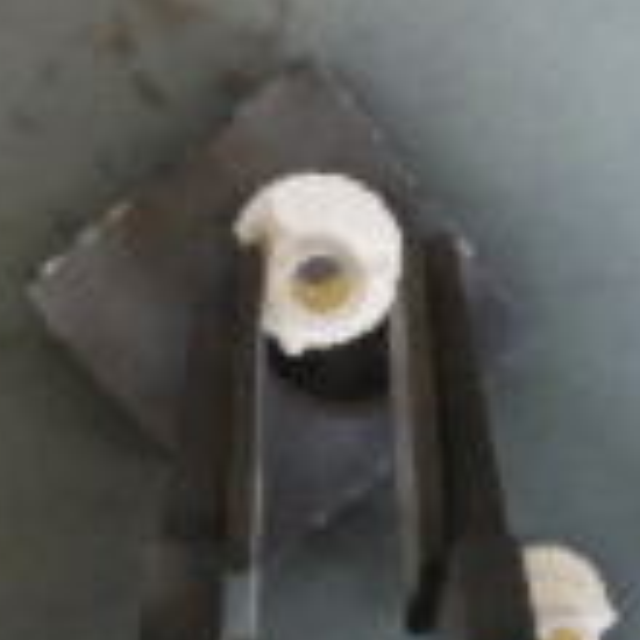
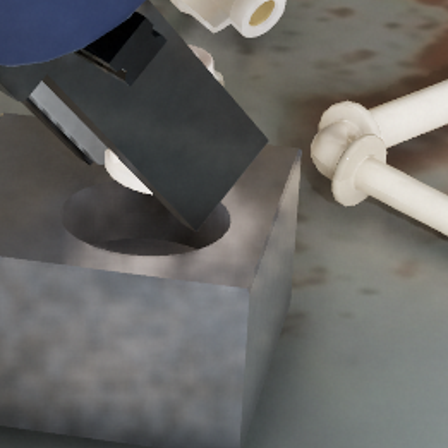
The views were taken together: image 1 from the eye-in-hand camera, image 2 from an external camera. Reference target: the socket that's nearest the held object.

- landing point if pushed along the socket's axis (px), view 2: (176, 190)
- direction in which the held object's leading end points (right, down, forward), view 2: [0.03, 0.85, 0.53]
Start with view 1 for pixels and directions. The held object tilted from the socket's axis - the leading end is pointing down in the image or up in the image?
up
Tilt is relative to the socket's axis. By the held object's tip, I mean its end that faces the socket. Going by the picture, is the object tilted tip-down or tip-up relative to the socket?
tip-up
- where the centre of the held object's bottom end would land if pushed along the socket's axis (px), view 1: (316, 255)
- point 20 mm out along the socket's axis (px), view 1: (353, 347)
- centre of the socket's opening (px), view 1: (347, 325)
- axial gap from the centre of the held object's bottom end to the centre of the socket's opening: 5.4 mm
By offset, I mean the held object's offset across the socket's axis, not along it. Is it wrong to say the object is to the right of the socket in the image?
Yes
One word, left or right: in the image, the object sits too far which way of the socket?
left
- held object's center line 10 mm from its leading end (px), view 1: (318, 272)
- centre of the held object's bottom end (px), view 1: (316, 258)
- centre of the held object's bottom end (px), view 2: (177, 161)
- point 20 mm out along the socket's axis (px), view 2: (150, 103)
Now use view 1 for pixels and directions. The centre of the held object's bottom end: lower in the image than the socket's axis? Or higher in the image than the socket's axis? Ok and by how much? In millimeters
10.2 mm higher
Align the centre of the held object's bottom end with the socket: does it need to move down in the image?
yes
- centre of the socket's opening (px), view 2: (145, 216)
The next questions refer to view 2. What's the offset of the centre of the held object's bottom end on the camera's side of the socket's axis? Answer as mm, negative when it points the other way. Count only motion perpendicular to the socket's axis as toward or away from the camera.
-10.0
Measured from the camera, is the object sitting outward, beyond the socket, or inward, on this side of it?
Outward
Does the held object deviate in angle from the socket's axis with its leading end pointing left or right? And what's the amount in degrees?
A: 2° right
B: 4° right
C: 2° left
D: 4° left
B
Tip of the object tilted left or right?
Right
